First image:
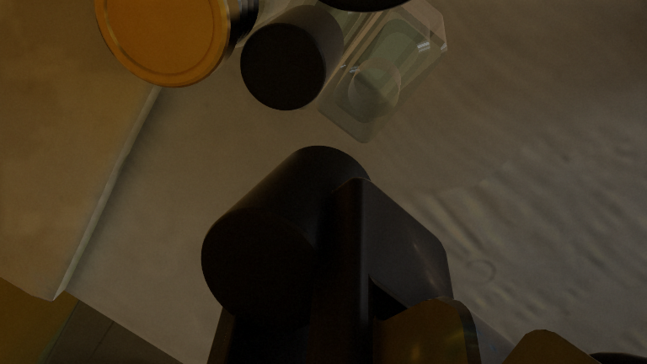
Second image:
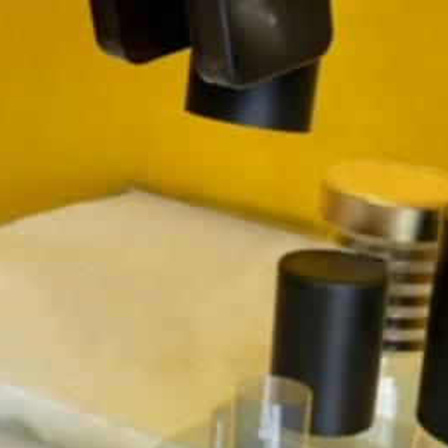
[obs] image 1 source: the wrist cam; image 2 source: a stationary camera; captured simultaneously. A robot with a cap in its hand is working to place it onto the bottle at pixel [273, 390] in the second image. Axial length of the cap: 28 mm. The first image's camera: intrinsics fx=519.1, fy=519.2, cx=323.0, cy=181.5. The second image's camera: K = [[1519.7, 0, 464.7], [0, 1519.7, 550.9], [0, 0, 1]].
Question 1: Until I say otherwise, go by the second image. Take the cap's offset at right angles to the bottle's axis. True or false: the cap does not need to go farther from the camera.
True
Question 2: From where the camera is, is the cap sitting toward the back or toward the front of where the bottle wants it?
back
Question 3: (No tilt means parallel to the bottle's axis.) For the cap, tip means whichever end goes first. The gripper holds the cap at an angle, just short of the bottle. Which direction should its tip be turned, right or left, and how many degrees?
Right, 3 degrees
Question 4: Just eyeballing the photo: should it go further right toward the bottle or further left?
It should go further right.
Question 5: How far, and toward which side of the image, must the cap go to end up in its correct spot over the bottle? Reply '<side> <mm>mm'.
right 7mm
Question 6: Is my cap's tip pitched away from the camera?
No.
